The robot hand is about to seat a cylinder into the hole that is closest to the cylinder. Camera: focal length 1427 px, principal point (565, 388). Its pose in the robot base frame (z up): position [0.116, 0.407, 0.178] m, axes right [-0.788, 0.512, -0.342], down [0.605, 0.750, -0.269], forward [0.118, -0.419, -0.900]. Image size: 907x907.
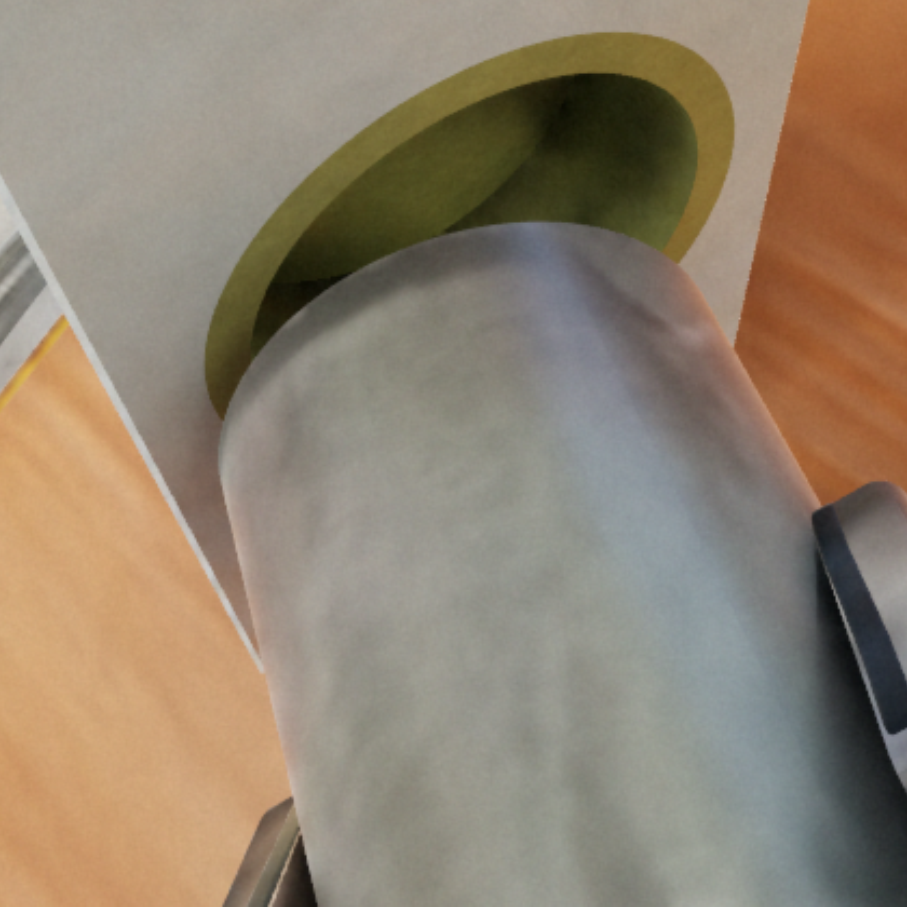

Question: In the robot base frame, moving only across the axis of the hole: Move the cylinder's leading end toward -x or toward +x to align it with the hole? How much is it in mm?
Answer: -x, 8 mm
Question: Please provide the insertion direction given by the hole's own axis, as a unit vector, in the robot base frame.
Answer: [0.00, -1.00, 0.00]
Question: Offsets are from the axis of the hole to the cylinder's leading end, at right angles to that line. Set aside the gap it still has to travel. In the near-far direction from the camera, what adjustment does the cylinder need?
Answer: Move it nearer the camera.
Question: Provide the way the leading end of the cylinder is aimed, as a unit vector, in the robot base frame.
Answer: [-0.10, -0.95, -0.28]
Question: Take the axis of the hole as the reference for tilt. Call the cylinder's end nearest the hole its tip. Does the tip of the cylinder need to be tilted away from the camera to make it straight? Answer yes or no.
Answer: no
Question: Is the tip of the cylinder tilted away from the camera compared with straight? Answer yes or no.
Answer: yes
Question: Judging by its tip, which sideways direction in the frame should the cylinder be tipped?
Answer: Left
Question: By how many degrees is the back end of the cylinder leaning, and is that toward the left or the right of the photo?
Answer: 8.2°, toward the left.
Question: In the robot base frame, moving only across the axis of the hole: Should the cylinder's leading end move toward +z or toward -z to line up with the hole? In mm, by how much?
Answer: 0 mm
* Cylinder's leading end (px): (478, 422)
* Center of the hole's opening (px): (486, 271)
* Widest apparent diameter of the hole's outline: 510 px
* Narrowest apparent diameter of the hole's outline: 262 px
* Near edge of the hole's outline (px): (408, 138)
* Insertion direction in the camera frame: [-0.51, -0.75, 0.42]
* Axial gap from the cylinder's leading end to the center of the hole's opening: 11 mm
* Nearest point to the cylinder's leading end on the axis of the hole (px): (552, 367)
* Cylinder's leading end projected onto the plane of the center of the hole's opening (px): (415, 324)
